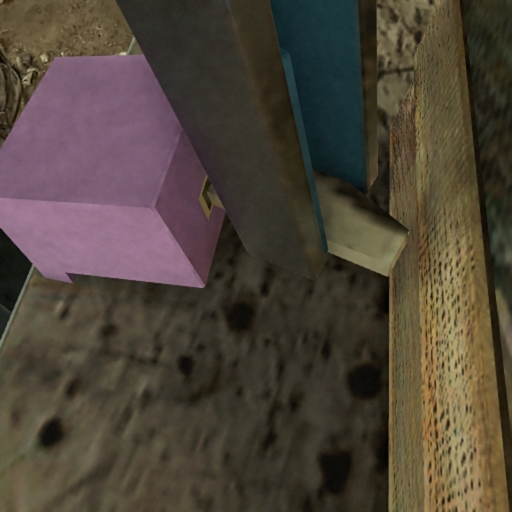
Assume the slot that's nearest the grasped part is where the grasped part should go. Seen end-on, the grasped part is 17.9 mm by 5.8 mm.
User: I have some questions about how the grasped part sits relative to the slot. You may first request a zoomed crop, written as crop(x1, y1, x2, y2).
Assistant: crop(150, 40, 460, 350)
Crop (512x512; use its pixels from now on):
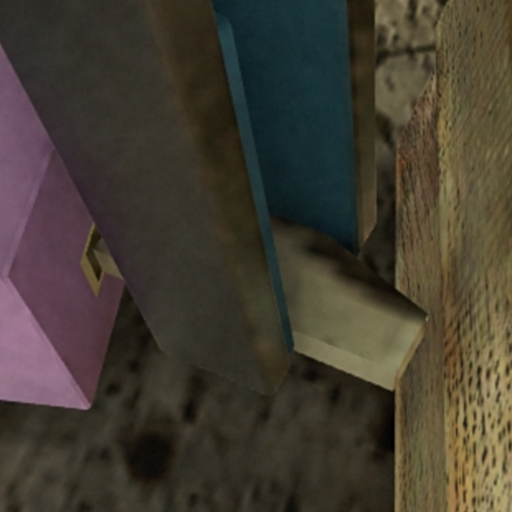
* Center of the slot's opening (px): [107, 219]
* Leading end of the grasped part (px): [128, 219]
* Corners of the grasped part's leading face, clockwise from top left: [153, 168], [160, 192], [102, 271], [92, 249]
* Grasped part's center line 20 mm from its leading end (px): [234, 260]
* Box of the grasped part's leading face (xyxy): [92, 168, 160, 271]
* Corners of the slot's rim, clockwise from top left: [115, 158], [126, 189], [98, 282], [85, 254]
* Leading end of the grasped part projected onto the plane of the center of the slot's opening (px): [107, 218]
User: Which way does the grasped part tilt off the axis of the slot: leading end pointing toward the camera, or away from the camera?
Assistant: Away
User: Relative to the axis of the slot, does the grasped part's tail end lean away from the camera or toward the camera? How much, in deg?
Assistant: 13.0° toward
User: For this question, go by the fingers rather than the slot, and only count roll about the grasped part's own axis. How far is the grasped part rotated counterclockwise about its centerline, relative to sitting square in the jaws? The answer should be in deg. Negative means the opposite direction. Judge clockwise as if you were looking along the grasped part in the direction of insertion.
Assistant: 0.7
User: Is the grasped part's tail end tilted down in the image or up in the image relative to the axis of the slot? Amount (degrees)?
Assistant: 15.8° down
